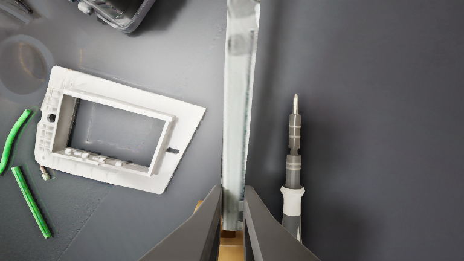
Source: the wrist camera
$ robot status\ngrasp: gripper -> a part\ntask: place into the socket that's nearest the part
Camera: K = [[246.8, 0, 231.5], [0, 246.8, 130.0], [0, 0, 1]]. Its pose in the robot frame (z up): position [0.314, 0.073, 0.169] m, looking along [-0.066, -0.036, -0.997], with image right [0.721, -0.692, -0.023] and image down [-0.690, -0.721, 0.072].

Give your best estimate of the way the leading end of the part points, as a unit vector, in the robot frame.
[-0.68, -0.66, -0.32]
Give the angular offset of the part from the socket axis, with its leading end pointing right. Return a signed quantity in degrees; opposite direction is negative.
0.1
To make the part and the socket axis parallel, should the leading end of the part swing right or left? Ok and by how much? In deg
left, 0.1°
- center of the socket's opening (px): (223, 231)
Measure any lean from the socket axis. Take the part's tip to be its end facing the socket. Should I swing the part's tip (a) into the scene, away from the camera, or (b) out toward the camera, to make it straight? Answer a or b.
b
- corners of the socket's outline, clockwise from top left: (213, 224), (235, 225), (235, 238), (210, 237)
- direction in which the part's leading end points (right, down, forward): [-0.03, 0.92, 0.39]
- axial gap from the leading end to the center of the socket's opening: 5.6 mm
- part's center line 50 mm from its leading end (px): (236, 133)
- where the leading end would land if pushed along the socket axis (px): (232, 233)
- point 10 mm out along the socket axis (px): (224, 212)
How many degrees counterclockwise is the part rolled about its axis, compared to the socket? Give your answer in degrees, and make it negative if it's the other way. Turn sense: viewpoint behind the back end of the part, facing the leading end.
-1.5
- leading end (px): (232, 223)
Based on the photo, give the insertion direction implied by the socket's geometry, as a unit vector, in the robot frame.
[-0.72, -0.70, 0.00]
